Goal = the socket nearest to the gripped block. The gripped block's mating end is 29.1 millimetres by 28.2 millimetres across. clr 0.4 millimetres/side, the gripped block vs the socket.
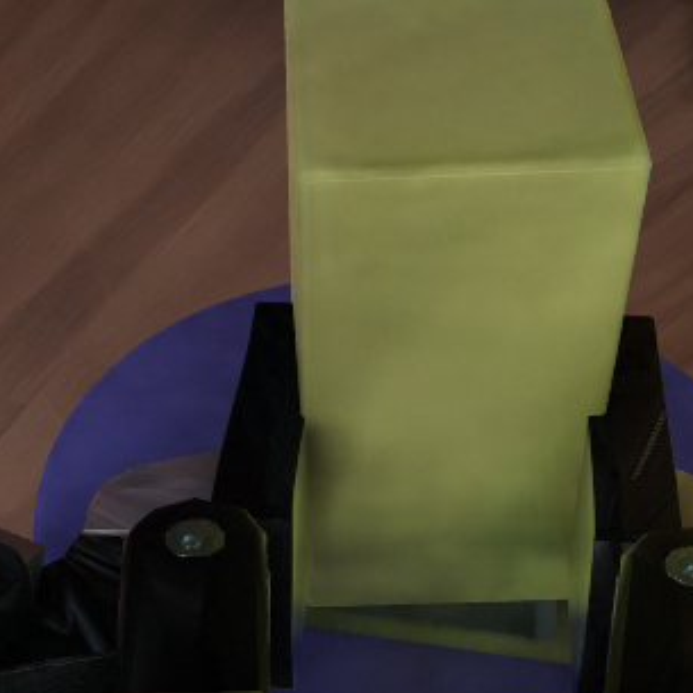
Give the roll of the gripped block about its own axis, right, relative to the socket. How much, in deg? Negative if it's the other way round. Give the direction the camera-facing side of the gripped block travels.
9

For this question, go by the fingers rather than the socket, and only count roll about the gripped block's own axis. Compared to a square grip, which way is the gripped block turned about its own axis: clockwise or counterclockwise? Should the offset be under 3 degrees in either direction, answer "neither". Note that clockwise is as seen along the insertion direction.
Counterclockwise

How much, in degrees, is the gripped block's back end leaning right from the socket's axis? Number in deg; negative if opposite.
-4

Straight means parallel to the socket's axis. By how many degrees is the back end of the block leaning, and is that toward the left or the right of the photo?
4°, toward the left.

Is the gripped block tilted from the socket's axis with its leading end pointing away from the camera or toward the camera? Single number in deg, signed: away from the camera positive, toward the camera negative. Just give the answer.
6

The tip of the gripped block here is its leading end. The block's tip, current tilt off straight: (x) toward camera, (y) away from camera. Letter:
y

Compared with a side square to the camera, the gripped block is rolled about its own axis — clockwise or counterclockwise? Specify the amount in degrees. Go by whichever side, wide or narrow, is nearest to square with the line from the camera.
Counterclockwise, 8 degrees
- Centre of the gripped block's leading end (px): [425, 499]
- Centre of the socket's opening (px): [425, 520]
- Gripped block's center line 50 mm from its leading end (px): [450, 149]
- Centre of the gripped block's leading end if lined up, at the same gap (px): [429, 499]
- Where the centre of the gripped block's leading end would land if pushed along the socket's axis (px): [422, 519]
